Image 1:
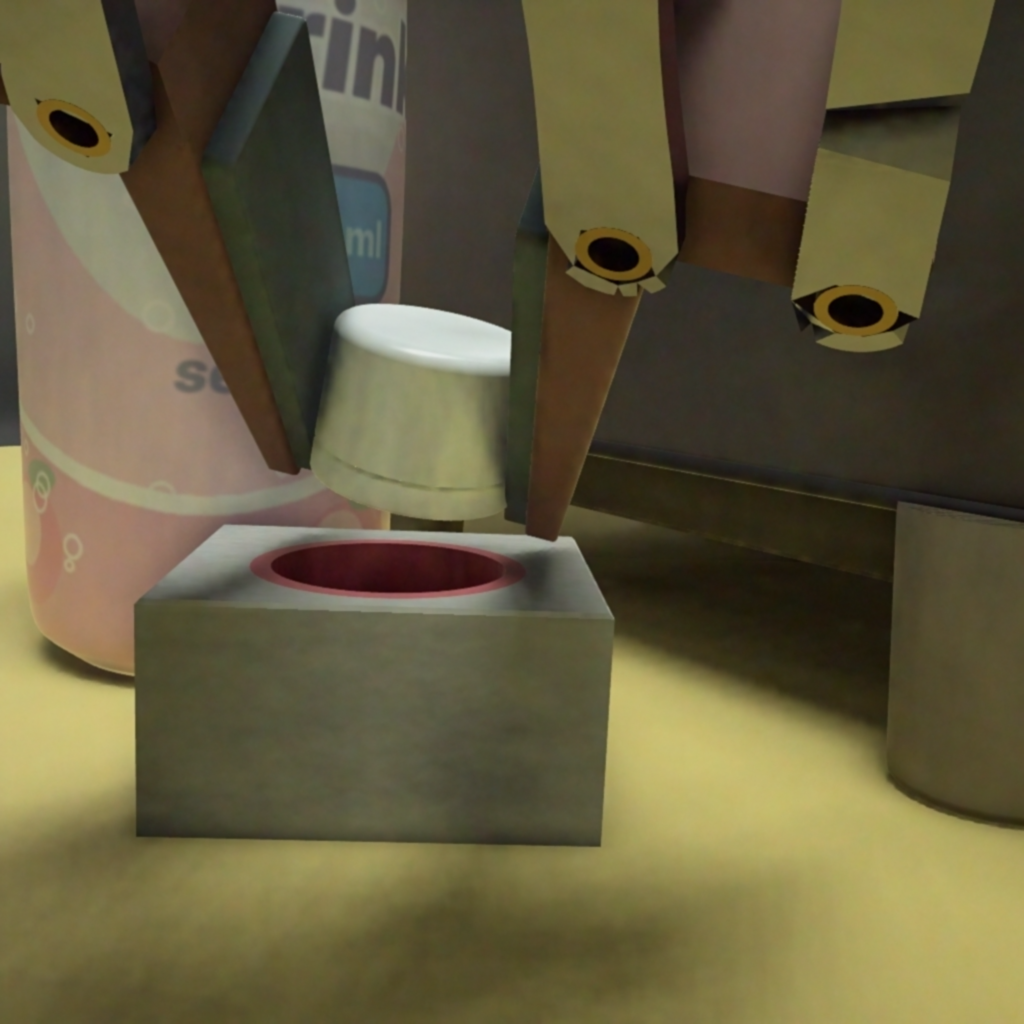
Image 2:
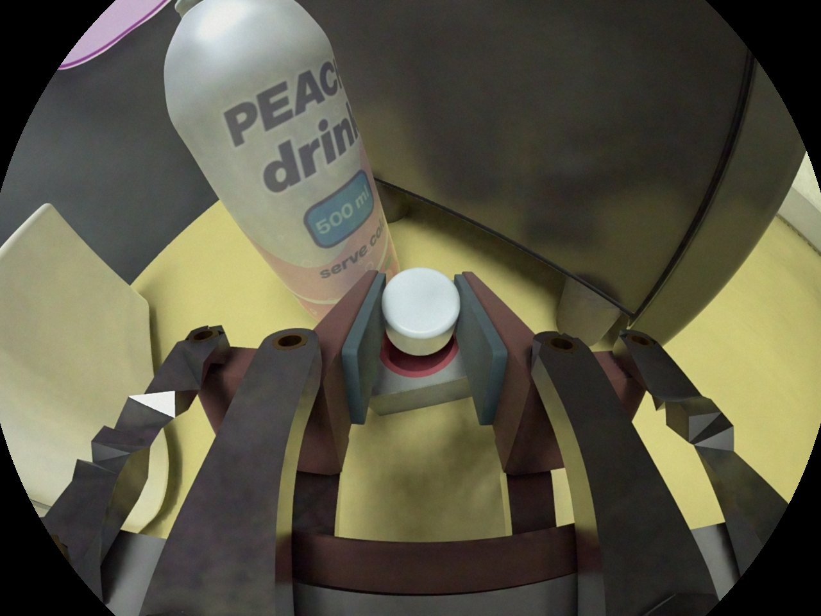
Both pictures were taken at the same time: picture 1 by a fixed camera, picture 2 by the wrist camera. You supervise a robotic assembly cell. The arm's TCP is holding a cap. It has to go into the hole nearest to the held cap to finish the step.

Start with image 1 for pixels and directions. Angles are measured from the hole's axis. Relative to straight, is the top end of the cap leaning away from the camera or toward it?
It leans 12 degrees toward the camera.
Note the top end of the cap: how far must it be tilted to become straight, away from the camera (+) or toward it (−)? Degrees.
12°
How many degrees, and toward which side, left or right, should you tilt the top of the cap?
8 degrees, left
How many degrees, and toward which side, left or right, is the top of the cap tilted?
8 degrees, right
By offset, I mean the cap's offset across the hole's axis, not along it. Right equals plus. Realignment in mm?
-2.6 mm
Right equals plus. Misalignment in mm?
2.6 mm
